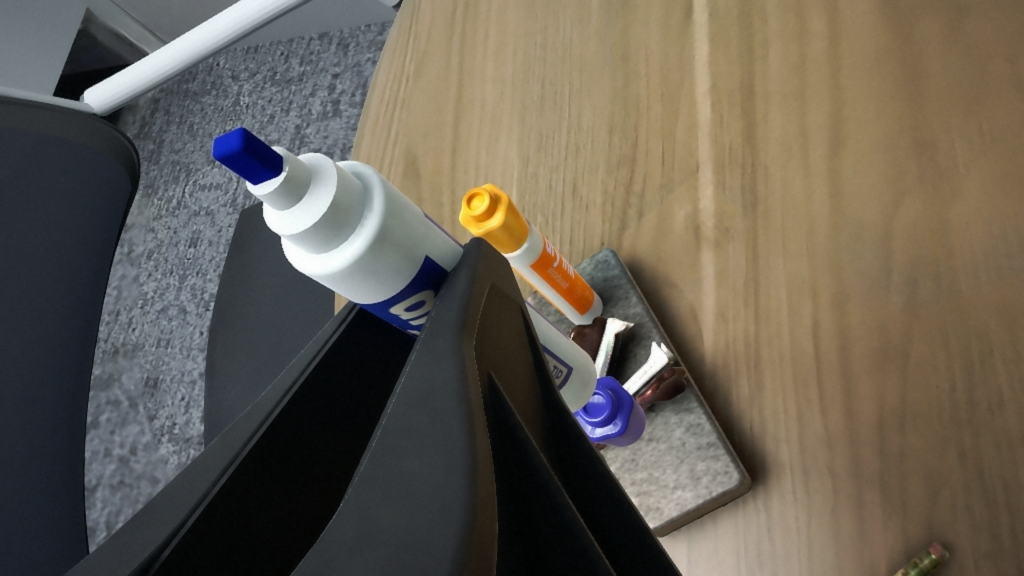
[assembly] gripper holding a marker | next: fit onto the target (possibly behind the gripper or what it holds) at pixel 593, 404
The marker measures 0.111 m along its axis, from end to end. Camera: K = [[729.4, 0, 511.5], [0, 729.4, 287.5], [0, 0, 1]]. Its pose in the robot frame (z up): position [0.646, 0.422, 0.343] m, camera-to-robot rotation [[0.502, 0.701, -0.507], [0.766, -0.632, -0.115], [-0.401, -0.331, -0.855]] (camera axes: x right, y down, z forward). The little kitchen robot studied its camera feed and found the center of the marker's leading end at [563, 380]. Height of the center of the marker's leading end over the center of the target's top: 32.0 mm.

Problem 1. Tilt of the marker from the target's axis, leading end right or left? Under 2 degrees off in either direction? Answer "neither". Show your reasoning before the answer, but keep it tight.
Leading end at [563, 380]
50 mm back along its center line: [468, 312]
If it were straight, that would be at [470, 319]
The difference has a component of 2.4 px left
At about 4.87 px/mm, that's 2.4 / 4.87 = 0.5 mm
Its back end leans asin(0.5 / 50) = 1° that way, so its leading end points right
Answer: neither
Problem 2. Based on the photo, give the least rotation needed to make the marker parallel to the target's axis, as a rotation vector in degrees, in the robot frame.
[0, 2, 0]
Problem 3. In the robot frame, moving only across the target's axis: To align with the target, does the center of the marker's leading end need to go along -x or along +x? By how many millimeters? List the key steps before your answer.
Move right ≈ -2.3 mm, along [0.55, 0.84, 0.00]
Move down in the image ≈ -0.6 mm, along [0.84, -0.55, 0.00]
x: -2.3 × 0.55 + -0.6 × 0.84 = -1.8 mm
Answer: -x, 1.8 mm
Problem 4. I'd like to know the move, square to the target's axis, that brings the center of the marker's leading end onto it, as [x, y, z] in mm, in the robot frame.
[-1.7, -1.6, 0.0]
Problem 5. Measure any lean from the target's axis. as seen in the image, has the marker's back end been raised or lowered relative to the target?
it's been raised.
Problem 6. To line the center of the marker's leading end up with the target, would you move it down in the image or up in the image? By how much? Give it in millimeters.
Up, 0.6 mm
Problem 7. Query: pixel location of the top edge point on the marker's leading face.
[562, 345]
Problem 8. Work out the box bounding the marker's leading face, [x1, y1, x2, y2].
[529, 345, 597, 415]
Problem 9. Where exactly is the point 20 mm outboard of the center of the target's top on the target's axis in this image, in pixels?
[570, 389]
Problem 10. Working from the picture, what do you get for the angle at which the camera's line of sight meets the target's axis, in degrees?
21 degrees
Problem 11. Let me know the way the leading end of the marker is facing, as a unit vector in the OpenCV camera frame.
[0.41, 0.36, 0.84]
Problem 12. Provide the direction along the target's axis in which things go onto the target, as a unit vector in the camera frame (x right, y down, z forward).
[0.40, 0.33, 0.85]
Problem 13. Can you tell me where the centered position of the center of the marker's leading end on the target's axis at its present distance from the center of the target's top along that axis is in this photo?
[554, 378]
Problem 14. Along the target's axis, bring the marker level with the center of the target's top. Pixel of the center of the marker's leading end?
[601, 405]
